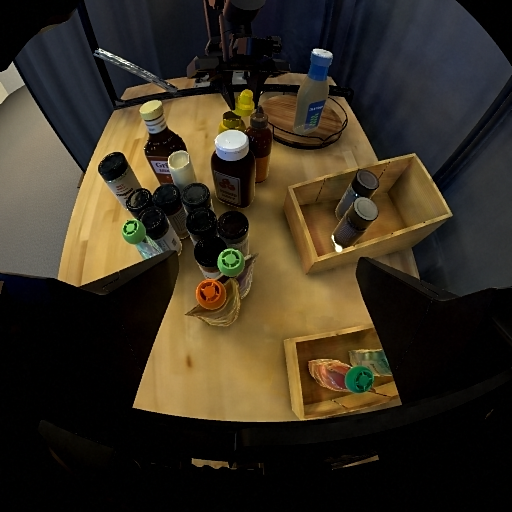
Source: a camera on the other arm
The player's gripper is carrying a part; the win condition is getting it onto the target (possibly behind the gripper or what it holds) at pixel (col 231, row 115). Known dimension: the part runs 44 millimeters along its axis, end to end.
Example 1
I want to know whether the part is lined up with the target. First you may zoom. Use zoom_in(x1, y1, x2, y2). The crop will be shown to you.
zoom_in(180, 60, 280, 160)
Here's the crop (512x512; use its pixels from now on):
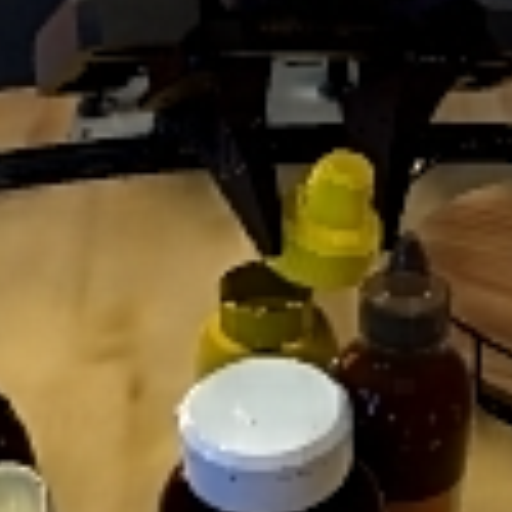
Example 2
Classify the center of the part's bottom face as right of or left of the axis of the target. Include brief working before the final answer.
Bottom at (316, 256), target at (265, 285)
Gap along the axis ≈ 6.7 mm
Pushed straight on, it lands at (316, 270)
Its miss has a component of 51.4 px right
Scale that way ≈ 2.76 px/mm
Offset = 51.4 / 2.76 = 18.6 mm
=> Right
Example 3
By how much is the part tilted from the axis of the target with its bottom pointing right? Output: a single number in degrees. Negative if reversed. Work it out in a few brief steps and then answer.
Bottom at (316, 256)
30 mm back along its center line: (338, 193)
If it were straight, that would be at (315, 188)
The difference has a component of 22.5 px right
At about 2.9 px/mm, that's 22.5 / 2.9 = 7.8 mm
Its upper end leans asin(7.8 / 30) = 15° that way, so its bottom points left
=> -15
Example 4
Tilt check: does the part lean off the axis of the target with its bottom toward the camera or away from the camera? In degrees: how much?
Away, 4°
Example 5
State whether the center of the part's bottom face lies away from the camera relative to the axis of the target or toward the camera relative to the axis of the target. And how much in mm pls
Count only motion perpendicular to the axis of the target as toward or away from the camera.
Hard to tell from this view: probably between 4.0 mm away and 19.0 mm away. I'd look again from closer, or from another side.
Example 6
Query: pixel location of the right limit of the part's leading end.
(371, 265)
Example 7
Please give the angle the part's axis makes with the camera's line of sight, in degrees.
54°
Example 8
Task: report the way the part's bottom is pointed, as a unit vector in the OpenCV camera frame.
[-0.30, 0.31, 0.90]
